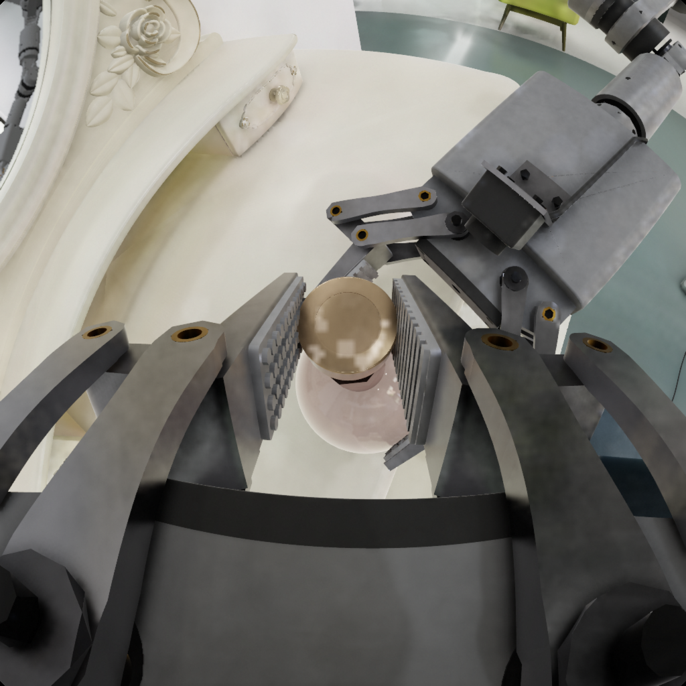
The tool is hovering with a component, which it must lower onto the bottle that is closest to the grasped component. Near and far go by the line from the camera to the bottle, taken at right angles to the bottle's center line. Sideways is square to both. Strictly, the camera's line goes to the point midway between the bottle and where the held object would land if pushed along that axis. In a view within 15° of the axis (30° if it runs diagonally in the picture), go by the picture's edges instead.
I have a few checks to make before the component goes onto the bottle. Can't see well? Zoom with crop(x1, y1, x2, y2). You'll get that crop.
crop(260, 270, 410, 420)
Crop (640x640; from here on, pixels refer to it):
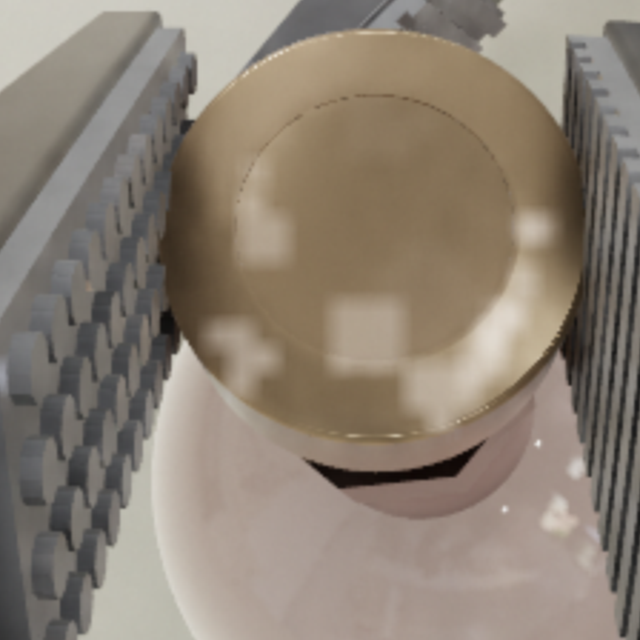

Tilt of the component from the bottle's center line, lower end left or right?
left

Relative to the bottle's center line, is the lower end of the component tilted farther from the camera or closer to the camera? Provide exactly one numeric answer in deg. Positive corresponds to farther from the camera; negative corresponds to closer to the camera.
+3.7

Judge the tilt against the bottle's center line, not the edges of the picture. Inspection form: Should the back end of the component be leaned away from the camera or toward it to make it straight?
The back end should be leaned 3.7° away from the camera.

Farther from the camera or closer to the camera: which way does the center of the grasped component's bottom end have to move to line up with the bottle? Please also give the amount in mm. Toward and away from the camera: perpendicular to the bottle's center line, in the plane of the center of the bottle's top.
closer, 3.2 mm

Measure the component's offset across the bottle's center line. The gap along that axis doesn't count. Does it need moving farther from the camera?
No.

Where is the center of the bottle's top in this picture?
x=385, y=342

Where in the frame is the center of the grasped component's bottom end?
x=377, y=281

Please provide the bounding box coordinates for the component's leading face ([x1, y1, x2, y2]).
[185, 102, 569, 473]

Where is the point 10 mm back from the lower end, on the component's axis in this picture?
x=375, y=243

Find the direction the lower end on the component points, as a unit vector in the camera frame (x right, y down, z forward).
[0.03, 0.24, 0.97]

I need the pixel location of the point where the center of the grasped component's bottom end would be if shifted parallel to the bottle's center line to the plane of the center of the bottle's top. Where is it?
x=385, y=298

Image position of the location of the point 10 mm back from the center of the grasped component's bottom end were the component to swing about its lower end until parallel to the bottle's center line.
x=357, y=243
